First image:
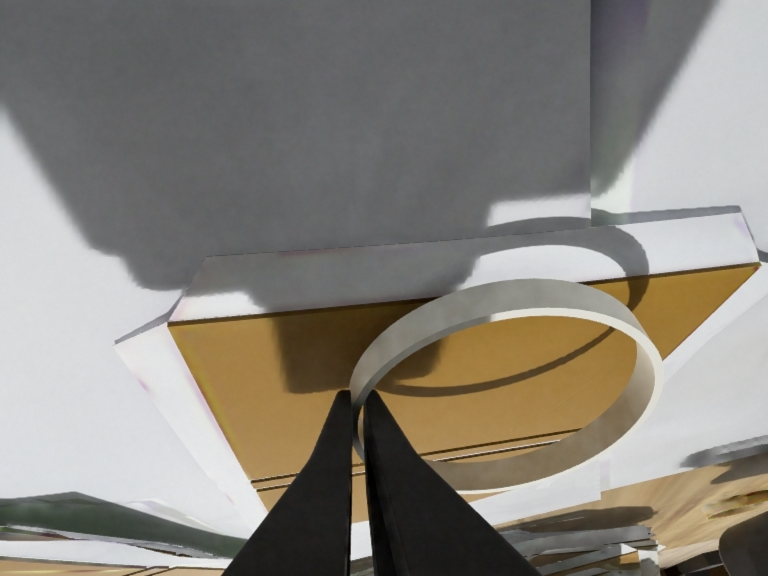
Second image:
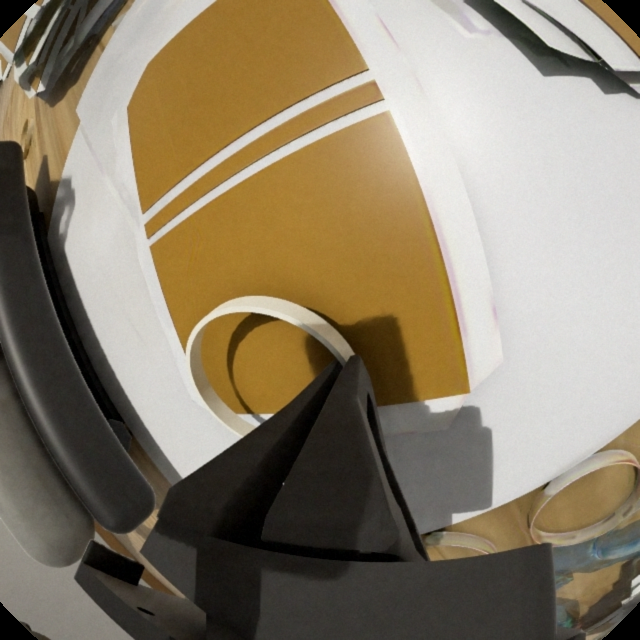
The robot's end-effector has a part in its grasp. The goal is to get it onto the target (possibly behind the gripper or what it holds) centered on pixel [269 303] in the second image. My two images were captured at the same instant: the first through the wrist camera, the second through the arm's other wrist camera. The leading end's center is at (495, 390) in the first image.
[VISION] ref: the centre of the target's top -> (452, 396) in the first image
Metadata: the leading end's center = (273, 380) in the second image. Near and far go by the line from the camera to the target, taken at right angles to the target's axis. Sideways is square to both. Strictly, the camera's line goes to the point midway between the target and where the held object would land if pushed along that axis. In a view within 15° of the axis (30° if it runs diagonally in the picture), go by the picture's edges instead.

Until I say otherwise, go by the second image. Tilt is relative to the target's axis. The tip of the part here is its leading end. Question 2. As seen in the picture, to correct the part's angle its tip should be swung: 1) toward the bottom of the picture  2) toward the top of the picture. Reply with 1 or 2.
1
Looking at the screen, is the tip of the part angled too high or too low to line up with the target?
Too high
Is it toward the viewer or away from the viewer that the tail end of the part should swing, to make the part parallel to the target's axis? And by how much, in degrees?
2° away
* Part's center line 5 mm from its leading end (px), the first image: (499, 405)
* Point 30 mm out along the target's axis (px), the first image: (477, 486)
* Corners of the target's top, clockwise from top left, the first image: (163, 330), (766, 267), (593, 429), (248, 480)
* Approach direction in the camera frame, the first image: [-0.16, -0.79, 0.59]
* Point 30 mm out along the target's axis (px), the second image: (227, 322)
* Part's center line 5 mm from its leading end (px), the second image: (269, 387)
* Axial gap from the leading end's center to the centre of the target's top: 14 mm
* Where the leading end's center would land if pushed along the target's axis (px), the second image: (287, 367)
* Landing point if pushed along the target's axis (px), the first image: (481, 348)
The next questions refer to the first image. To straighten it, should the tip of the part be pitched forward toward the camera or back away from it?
The tip should be pitched forward toward the camera.
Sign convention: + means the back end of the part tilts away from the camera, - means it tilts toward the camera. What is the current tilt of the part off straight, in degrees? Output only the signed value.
-13
